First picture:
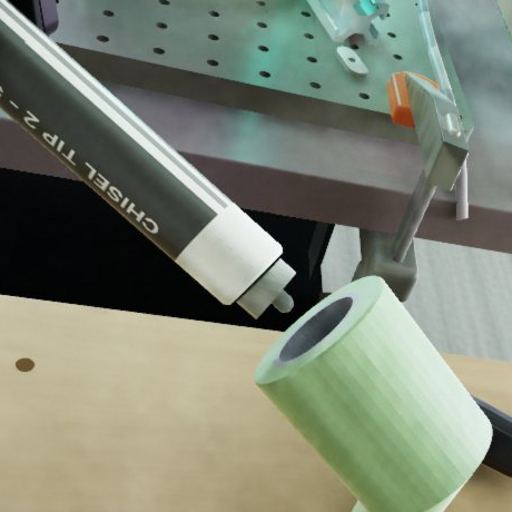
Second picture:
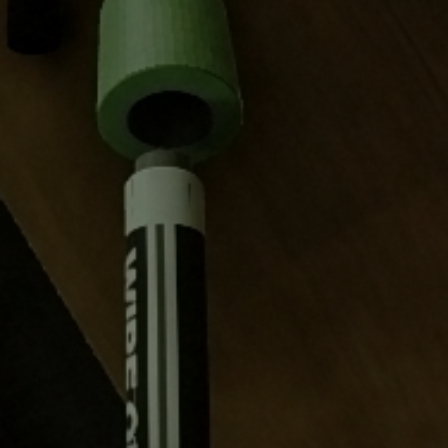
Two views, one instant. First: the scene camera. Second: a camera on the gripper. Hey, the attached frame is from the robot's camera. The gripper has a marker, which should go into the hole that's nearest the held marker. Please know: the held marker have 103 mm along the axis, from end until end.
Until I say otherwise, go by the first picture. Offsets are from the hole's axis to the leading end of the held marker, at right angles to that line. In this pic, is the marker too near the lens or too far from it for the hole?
Too far
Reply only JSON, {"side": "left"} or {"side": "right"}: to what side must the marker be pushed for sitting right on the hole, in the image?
{"side": "right"}
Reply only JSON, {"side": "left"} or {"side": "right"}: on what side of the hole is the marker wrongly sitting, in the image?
{"side": "left"}
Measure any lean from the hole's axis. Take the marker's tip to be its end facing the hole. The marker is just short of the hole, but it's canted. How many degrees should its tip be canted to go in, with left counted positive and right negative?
+9°
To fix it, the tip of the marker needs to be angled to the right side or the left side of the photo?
It needs to be angled to the left side.
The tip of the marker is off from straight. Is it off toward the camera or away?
toward
